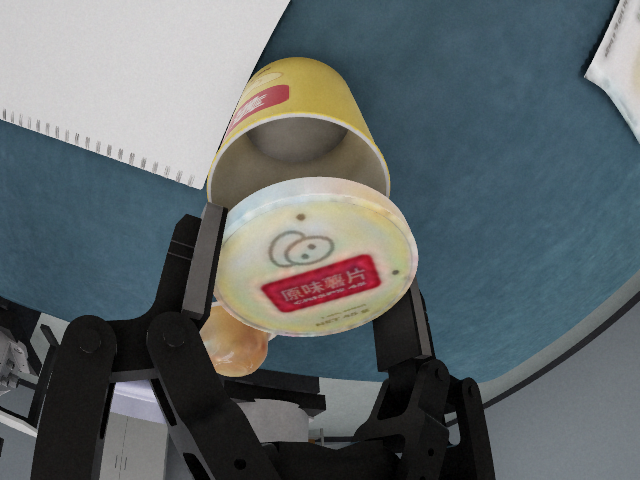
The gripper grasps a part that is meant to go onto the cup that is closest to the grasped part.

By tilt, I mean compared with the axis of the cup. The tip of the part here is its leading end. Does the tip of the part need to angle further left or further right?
Further right
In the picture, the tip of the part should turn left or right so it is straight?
right
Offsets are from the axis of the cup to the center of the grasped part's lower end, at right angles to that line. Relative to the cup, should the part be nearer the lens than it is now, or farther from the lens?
Nearer
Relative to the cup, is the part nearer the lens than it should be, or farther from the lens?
Farther
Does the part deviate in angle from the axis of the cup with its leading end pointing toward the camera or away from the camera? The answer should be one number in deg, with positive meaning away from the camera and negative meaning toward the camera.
1
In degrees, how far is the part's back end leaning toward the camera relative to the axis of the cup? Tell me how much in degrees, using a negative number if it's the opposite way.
1
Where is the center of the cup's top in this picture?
(298, 199)
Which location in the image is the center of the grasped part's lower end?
(312, 263)
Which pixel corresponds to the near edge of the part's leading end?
(309, 176)
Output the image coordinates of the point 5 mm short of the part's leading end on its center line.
(314, 274)
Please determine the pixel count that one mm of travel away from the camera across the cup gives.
2.2
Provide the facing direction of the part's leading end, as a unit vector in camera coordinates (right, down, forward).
[-0.10, -0.68, 0.73]
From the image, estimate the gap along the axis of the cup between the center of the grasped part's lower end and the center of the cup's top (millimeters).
18.1 mm
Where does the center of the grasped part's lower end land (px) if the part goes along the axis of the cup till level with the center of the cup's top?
(310, 228)
